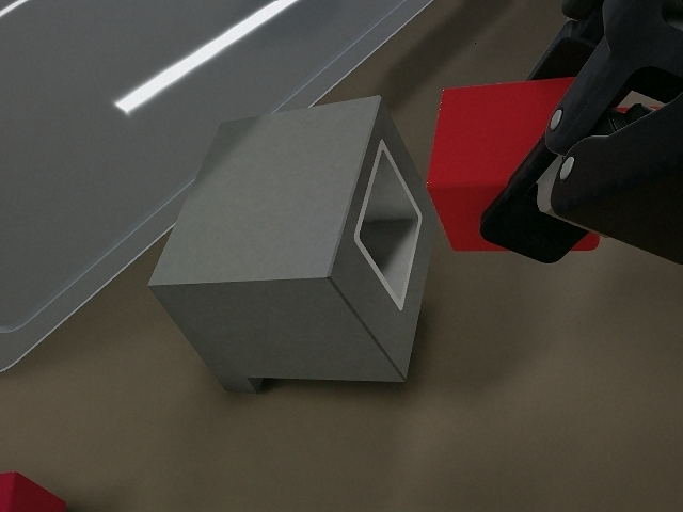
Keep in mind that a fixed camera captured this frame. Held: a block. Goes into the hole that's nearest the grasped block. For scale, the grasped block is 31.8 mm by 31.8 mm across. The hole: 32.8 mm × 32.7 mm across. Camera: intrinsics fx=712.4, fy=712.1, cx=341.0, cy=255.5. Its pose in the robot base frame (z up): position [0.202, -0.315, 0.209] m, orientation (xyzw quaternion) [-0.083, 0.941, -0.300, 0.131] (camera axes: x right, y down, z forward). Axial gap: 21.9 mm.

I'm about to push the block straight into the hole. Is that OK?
Not yet. Swing the block's rear end 4 deg up in the image and 4 deg closer to the camera, pivoting on its leading end. Roll it 6 deg clockwise, as seen from its rear end. Shift the block 13.6 mm down in the image and 9.5 mm farther from the camera. Then push it straight in.
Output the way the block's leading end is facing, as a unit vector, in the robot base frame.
[0.99, 0.00, -0.13]
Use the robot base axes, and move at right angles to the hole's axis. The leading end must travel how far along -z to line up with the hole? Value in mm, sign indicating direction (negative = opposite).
+15.8
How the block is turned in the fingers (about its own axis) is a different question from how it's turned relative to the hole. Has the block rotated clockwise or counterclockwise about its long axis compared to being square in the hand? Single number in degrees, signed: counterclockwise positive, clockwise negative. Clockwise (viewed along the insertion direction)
+7
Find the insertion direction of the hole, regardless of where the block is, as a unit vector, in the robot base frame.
[0.98, 0.00, -0.22]
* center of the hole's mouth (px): (391, 226)
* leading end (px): (448, 172)
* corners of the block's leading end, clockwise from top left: (442, 86), (466, 160), (453, 253), (424, 186)
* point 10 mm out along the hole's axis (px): (423, 223)
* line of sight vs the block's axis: 75 deg
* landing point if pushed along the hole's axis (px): (374, 180)
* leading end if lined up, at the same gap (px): (463, 220)
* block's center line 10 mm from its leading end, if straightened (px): (484, 168)
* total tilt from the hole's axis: 5 deg
